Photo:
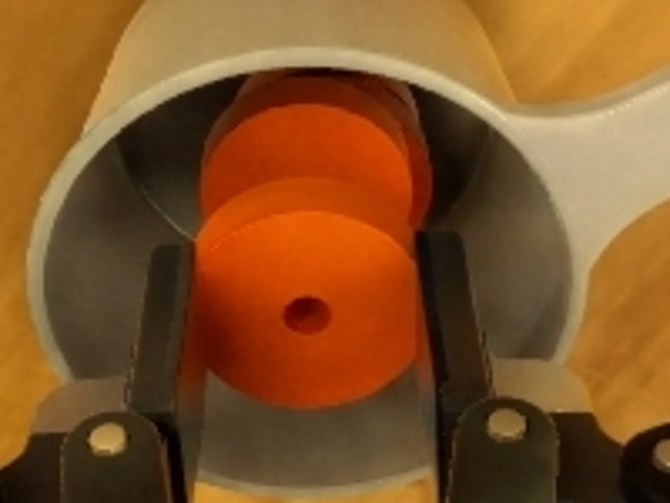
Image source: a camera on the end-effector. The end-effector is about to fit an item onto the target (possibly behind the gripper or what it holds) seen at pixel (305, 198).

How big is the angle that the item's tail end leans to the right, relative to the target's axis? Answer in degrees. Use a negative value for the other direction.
0.1

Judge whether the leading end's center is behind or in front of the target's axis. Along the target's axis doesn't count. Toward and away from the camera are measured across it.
in front

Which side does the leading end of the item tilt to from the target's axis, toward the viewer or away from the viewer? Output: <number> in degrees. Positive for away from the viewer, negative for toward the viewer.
0.4

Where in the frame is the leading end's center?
[306, 276]

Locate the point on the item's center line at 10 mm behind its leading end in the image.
[307, 316]

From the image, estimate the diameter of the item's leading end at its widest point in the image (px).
236 px

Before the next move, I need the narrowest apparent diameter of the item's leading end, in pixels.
191 px

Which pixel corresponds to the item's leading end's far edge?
[308, 367]

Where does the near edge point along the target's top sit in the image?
[303, 103]

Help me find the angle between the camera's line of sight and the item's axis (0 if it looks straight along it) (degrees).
36.0°

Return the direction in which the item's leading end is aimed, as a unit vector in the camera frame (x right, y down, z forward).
[0.01, -0.56, 0.83]

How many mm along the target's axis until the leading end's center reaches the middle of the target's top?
24.9 mm

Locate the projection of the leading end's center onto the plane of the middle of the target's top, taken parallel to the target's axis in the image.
[304, 189]
